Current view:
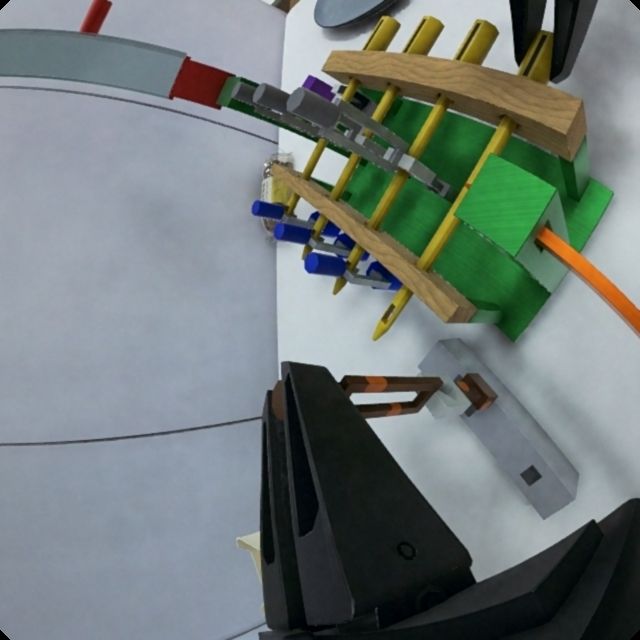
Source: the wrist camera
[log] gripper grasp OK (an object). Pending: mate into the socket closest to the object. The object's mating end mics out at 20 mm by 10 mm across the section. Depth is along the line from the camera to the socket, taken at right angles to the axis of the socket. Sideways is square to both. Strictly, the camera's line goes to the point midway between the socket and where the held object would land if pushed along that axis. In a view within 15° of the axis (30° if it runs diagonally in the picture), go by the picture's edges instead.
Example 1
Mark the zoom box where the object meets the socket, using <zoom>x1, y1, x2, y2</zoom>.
<zoom>400, 310, 580, 490</zoom>
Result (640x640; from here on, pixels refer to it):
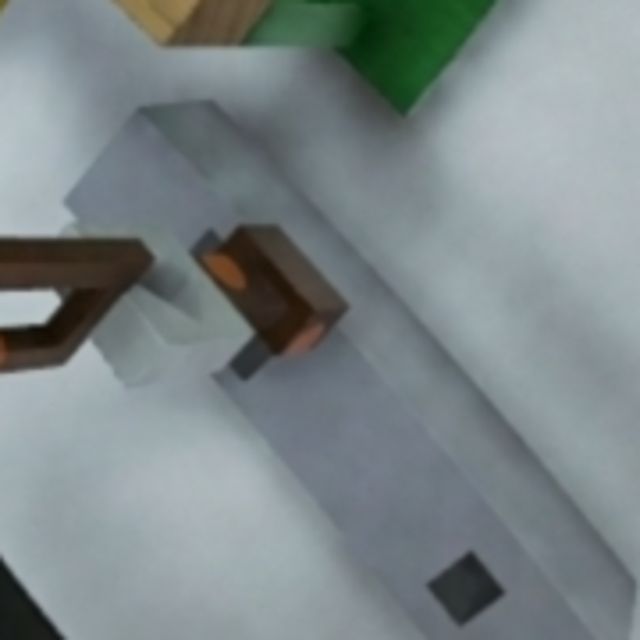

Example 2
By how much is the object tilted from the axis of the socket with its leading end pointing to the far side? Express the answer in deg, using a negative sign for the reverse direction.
-2

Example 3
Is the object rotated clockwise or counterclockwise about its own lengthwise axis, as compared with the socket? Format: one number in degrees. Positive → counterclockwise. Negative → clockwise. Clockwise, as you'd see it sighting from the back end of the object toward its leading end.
3

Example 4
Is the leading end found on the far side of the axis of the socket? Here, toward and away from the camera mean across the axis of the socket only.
no

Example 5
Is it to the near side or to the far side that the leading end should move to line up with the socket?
far side

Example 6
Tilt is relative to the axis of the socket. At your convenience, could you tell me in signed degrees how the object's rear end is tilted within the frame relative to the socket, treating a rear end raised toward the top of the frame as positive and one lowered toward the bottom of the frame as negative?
+10°

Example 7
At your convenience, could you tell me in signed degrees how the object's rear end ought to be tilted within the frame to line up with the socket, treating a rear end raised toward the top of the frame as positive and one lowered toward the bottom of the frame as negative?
-10°

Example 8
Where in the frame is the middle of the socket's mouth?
[228, 305]

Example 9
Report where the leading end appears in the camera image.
[295, 286]

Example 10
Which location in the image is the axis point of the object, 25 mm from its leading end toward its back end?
[227, 293]

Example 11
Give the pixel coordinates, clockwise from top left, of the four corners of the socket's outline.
[210, 226], [301, 328], [244, 383], [158, 283]

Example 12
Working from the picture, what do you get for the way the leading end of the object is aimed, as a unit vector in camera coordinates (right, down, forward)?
[0.82, 0.14, 0.56]

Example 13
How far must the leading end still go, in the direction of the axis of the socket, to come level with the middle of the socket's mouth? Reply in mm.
10.0 mm

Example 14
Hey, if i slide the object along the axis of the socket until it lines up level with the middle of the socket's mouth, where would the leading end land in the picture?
[312, 275]
